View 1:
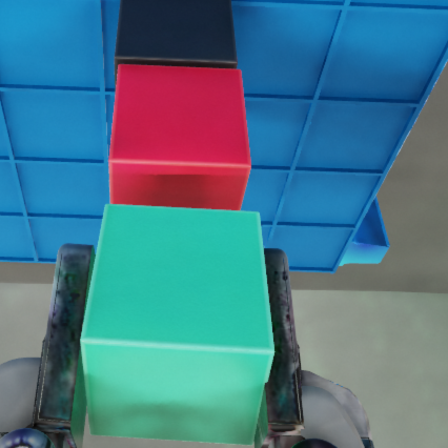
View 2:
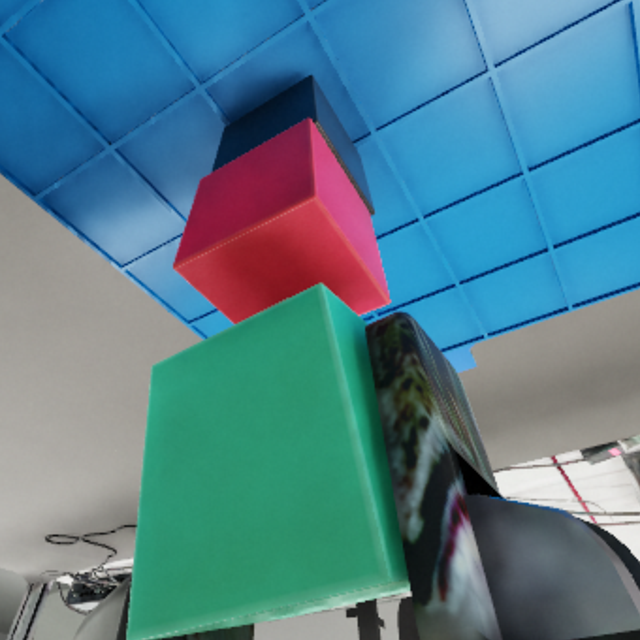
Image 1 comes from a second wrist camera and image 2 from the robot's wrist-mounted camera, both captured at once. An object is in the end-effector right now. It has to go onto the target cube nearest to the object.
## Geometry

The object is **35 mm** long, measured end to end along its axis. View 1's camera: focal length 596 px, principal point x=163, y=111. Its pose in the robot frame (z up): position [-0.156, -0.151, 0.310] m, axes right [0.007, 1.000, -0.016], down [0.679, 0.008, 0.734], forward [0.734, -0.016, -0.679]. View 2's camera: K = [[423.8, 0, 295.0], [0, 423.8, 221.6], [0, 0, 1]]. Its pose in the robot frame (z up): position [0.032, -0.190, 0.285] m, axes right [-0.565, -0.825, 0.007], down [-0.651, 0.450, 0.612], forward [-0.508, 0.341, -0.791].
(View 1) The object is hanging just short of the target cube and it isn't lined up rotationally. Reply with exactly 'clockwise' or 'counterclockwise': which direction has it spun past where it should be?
counterclockwise

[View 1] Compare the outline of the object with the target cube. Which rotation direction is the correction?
Clockwise

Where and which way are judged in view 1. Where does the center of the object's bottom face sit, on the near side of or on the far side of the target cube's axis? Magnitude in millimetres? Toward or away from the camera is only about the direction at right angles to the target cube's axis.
near side, 2.0 mm

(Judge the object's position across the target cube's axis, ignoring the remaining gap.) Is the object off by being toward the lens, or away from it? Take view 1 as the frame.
Toward the lens, 2.0 mm.

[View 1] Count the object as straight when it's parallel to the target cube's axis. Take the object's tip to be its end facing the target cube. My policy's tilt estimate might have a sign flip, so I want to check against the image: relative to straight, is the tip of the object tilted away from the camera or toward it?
The tip is tilted away from the camera.

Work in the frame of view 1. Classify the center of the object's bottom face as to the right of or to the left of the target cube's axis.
right

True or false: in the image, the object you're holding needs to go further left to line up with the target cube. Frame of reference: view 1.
True

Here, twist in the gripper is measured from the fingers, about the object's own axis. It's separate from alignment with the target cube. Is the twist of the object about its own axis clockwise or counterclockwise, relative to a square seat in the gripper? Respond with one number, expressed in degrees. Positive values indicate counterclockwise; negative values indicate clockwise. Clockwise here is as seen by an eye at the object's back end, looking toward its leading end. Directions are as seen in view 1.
-1

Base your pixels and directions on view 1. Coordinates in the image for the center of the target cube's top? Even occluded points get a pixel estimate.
x=176, y=204

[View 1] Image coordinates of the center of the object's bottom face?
x=179, y=257

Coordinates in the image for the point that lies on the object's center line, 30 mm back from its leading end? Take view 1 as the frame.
x=174, y=374

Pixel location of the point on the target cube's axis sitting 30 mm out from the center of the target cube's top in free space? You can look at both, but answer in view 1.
x=175, y=313

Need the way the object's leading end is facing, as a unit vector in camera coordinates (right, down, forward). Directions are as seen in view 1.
[0.05, -0.59, 0.81]

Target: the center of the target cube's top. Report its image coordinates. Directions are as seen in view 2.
x=285, y=286

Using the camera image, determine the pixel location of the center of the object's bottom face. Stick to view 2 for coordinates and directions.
x=287, y=359

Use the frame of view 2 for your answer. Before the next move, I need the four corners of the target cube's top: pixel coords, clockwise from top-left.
x=169, y=267, x=316, y=193, x=393, y=304, x=263, y=353

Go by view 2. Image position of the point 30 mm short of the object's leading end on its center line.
x=316, y=559

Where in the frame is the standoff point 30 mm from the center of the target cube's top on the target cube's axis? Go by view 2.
x=283, y=422

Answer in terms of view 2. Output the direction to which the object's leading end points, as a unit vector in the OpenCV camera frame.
[-0.15, -0.71, 0.69]

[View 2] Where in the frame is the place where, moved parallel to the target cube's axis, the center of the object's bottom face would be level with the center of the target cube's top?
x=288, y=293

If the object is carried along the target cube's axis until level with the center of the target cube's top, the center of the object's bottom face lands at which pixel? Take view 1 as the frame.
x=179, y=199

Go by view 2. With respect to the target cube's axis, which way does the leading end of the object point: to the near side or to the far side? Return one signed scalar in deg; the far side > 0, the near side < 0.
-8

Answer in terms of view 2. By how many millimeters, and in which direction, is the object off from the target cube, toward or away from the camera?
2.1 mm away from the camera

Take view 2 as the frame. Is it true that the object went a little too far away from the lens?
Yes
